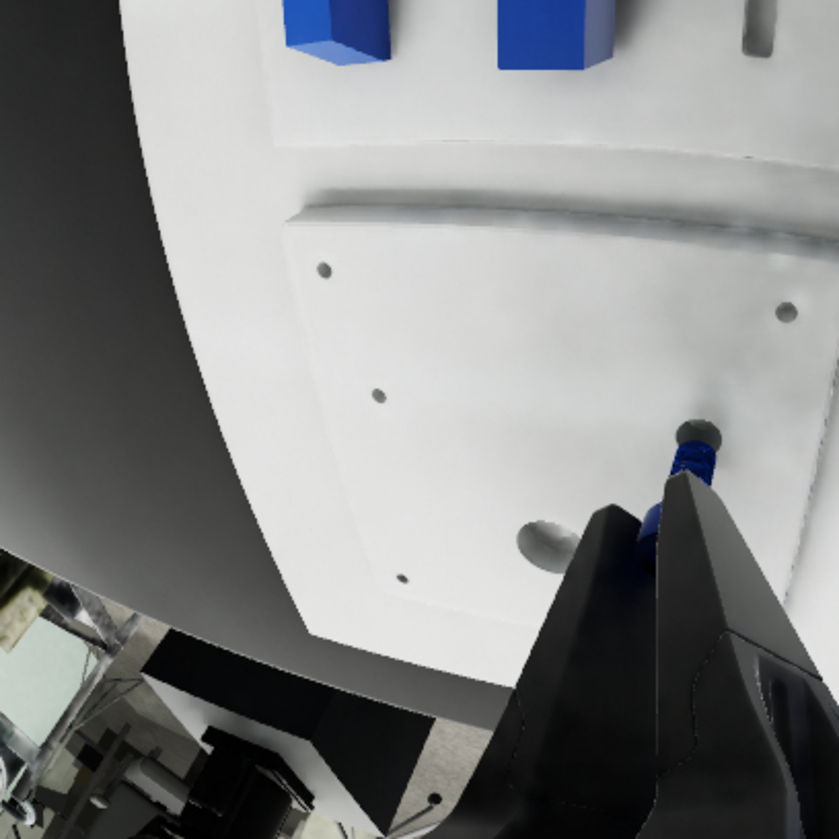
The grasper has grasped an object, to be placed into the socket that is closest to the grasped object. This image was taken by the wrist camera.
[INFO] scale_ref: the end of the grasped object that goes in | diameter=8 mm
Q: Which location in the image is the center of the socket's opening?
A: (698, 438)

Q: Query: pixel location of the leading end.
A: (696, 455)

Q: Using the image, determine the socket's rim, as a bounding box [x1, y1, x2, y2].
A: [676, 419, 721, 457]

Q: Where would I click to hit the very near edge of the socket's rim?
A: (702, 420)

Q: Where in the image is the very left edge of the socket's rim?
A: (676, 433)

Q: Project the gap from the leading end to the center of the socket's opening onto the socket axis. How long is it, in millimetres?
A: 0.5 mm

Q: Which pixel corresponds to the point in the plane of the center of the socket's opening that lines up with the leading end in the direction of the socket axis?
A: (696, 453)

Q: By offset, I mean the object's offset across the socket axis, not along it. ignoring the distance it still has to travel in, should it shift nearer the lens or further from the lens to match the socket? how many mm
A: nearer the lens, 3.7 mm
